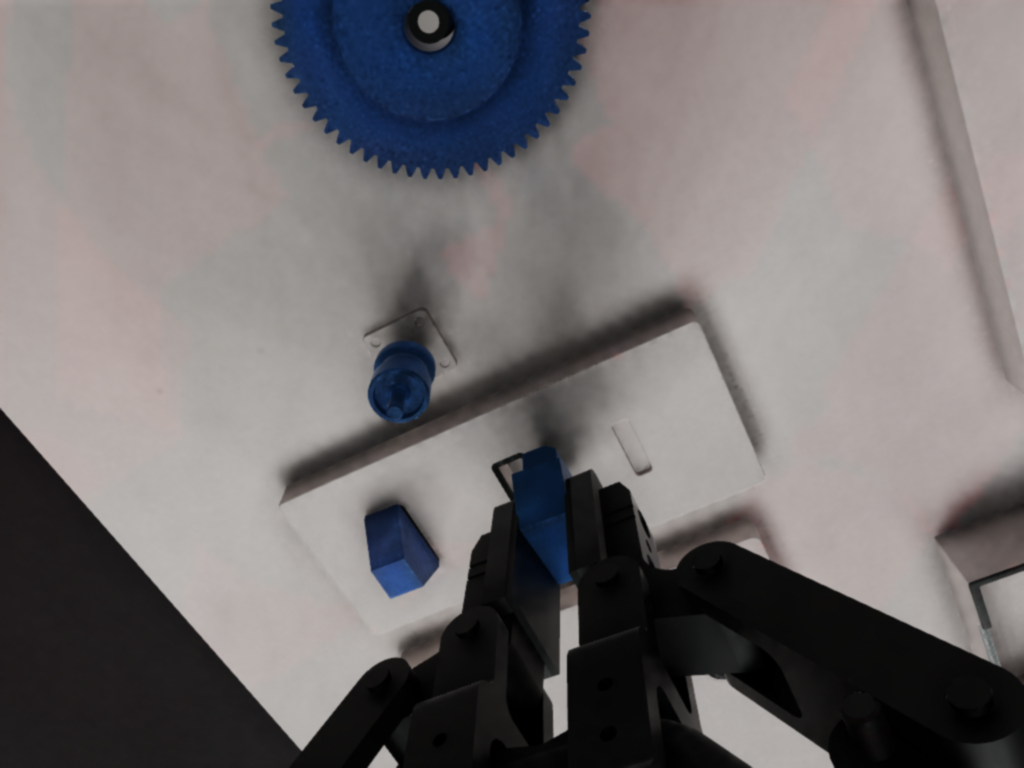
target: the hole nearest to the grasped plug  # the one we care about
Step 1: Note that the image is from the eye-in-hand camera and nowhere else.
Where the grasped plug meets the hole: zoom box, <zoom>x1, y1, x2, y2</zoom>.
<zoom>430, 380, 660, 610</zoom>
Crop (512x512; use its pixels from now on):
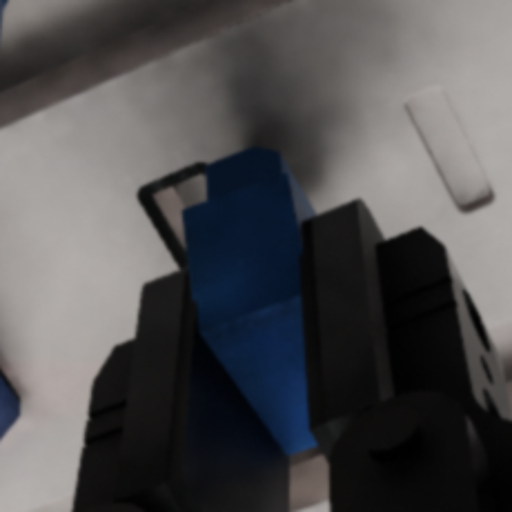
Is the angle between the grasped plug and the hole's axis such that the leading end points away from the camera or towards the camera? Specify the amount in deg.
Towards, 9.4°
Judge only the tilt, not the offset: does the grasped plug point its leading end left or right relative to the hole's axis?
Left
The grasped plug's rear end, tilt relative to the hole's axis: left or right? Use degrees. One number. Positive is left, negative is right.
-2.4
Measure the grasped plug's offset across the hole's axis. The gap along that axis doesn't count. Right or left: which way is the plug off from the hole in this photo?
It's off to the right.
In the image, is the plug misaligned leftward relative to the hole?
No
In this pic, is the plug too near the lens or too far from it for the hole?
Too near
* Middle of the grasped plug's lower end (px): (269, 203)
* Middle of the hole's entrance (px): (224, 240)
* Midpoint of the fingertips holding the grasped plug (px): (294, 347)
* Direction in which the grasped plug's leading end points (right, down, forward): [-0.06, -0.59, 0.81]
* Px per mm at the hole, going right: 8.7
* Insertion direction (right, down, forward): [-0.01, -0.45, 0.89]
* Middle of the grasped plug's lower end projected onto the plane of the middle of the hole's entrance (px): (267, 179)
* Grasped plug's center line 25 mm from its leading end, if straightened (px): (282, 340)
